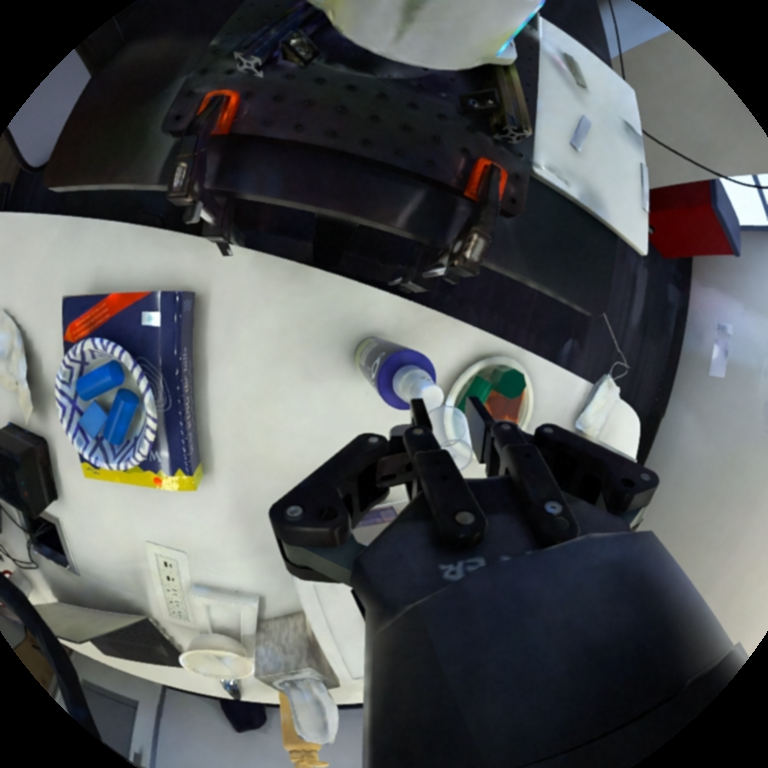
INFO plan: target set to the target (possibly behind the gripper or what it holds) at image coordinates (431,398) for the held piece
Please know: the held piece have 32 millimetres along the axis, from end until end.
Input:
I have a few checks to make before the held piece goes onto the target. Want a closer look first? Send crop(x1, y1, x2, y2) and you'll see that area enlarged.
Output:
crop(370, 370, 500, 500)
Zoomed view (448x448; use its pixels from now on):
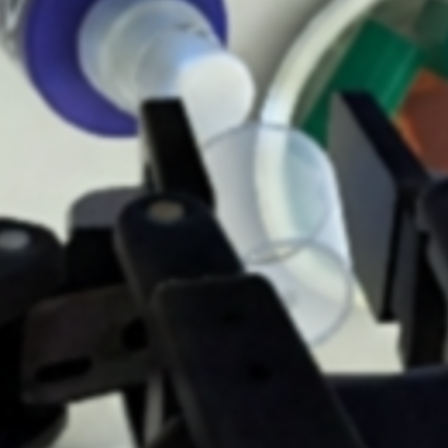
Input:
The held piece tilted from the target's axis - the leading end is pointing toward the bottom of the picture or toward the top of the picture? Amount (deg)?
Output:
Up, 5°
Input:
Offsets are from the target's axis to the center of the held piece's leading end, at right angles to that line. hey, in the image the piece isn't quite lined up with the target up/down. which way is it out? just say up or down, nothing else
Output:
down
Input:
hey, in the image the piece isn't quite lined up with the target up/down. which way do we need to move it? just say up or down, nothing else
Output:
up
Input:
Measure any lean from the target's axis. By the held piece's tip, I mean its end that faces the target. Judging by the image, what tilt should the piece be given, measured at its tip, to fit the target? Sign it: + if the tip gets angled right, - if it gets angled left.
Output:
-15°
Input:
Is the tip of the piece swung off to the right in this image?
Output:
Yes.
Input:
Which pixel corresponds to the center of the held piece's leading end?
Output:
[256, 195]
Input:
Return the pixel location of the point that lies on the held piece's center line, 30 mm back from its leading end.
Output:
[287, 294]
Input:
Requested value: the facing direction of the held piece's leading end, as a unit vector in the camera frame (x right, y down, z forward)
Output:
[0.03, -0.33, 0.94]
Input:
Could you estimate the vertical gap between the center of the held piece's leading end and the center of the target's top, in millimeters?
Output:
36.2 mm
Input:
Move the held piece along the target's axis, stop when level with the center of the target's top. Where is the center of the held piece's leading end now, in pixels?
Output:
[179, 127]
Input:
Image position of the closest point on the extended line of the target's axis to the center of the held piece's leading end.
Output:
[295, 160]
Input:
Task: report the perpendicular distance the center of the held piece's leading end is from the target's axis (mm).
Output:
8.6 mm
